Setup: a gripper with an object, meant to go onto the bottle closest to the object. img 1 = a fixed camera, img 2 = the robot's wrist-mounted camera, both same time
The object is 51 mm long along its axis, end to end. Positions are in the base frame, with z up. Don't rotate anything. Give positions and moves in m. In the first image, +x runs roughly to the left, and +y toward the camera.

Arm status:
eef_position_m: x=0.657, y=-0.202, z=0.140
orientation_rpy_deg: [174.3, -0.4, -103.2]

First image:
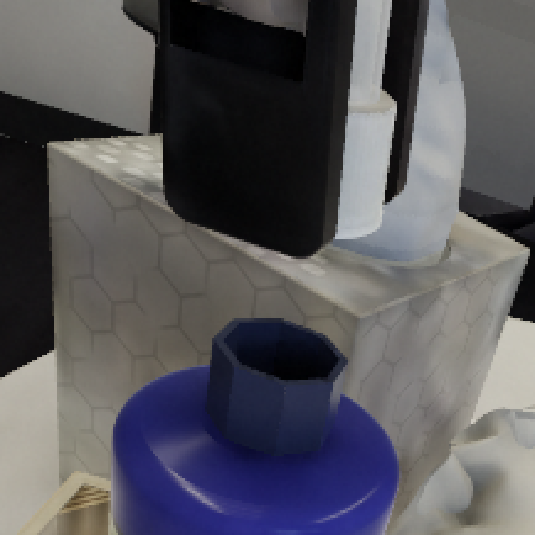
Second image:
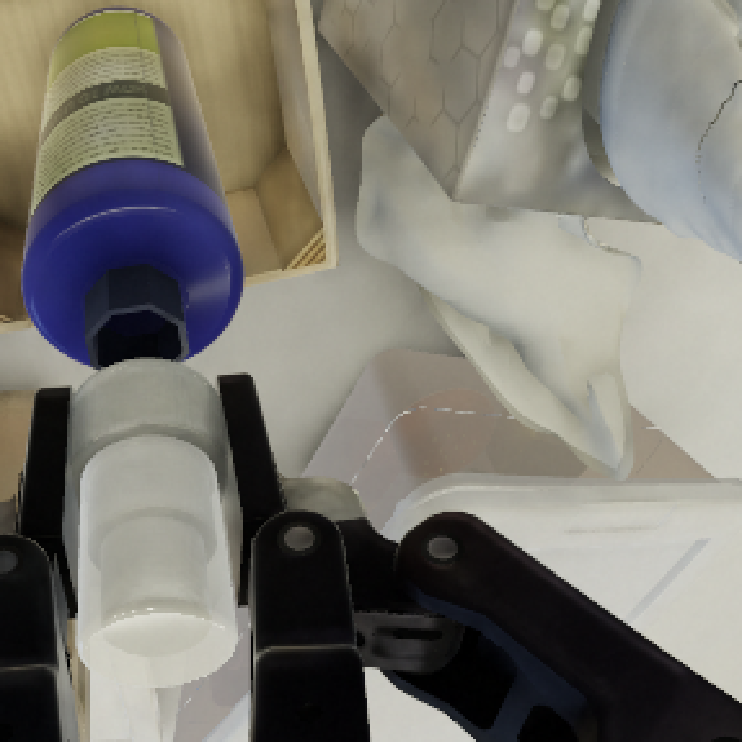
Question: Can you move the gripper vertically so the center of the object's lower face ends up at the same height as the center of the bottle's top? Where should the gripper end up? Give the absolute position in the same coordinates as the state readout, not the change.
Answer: x=0.657, y=-0.202, z=0.116
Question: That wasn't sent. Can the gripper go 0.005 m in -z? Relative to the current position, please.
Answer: x=0.000, y=0.000, z=-0.005
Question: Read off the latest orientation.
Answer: [174.3, -0.4, -103.2]
